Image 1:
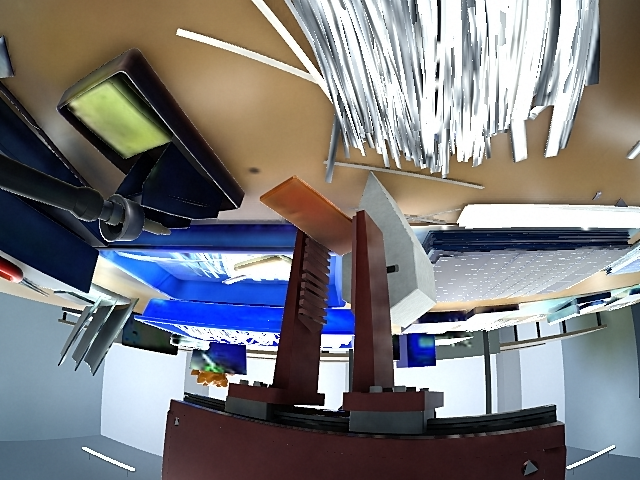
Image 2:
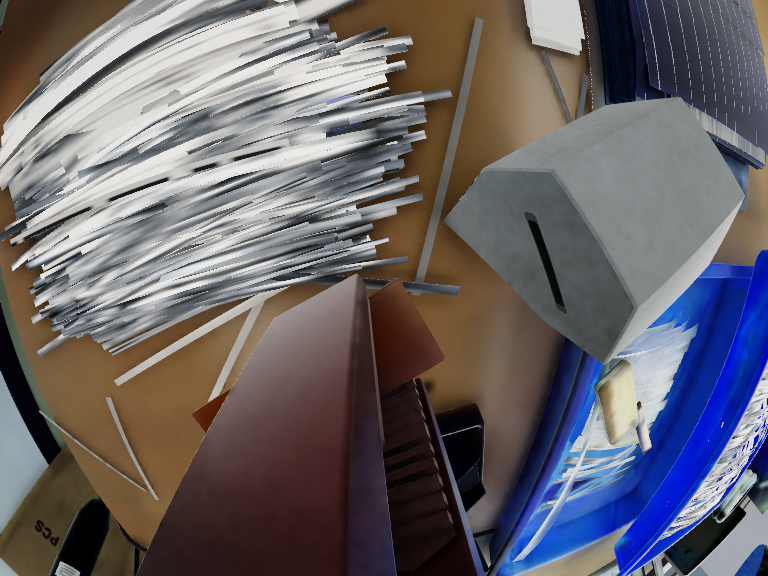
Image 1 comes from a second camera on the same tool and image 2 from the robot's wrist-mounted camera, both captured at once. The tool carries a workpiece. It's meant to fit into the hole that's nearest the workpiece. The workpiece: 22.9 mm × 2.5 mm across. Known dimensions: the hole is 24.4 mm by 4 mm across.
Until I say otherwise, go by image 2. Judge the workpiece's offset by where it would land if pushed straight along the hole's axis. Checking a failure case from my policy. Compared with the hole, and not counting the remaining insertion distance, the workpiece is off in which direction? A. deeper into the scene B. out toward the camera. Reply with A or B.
A

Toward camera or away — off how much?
1.5 mm away from the camera.

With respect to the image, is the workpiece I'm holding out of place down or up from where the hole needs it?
up

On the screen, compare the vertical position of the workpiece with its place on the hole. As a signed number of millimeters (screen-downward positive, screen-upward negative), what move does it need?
+5.1 mm
